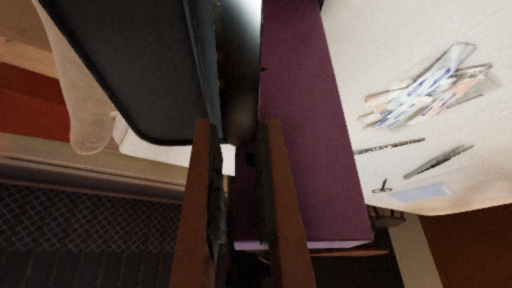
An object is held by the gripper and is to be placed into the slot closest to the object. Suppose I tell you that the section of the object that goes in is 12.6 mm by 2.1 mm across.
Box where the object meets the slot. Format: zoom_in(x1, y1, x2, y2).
zoom_in(140, 60, 310, 230)
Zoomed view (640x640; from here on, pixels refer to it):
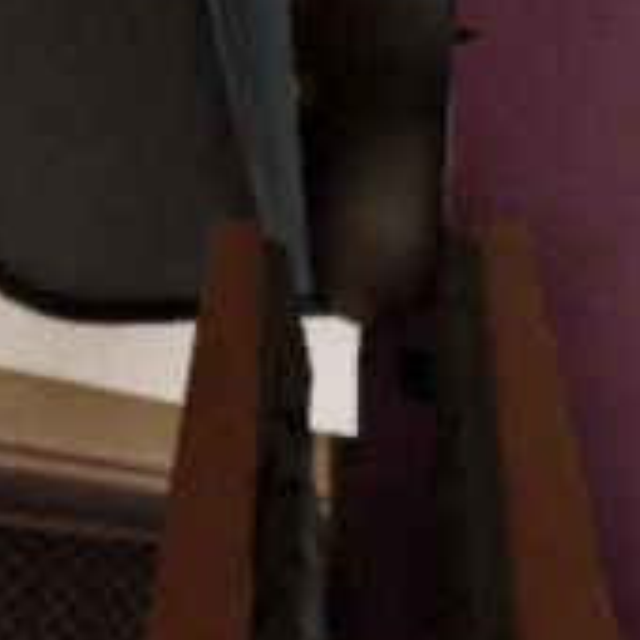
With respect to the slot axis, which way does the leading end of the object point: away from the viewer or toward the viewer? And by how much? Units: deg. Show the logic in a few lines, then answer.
If it were straight, the object would be seen about 28° from end-on
It's seen about 40° from end-on
Its back end leans 40 - 28 = 12° away from the viewer, so its leading end points toward the viewer
So: toward, 12°
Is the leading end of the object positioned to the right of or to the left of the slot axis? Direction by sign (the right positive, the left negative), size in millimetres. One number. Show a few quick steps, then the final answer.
Leading end at (377, 317), slot at (472, 374)
Gap along the axis ≈ 13.9 mm
Pushed straight in, it lands at (378, 375)
Its miss has a component of 93.1 px to the left
Scale that way ≈ 8.72 px/mm
Offset = 93.1 / 8.72 = 10.7 mm
So: -10.7
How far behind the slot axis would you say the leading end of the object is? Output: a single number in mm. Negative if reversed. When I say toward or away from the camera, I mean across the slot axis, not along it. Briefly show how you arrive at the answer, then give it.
Leading end at (377, 317), slot at (472, 374)
Gap along the axis ≈ 13.9 mm
Pushed straight in, it lands at (378, 375)
Its miss has a component of 8.6 px toward the viewer
Scale that way ≈ 7.92 px/mm
Offset = 8.6 / 7.92 = 1.1 mm
So: -1.1
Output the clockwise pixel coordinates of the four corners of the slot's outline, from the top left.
(397, 348), (543, 348), (548, 400), (398, 400)
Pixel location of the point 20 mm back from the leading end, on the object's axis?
(375, 165)
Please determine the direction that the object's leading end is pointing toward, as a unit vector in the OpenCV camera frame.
[-0.04, 0.65, 0.76]
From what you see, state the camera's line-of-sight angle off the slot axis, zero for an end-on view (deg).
25°
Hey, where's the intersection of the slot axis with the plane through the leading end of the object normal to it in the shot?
(482, 316)
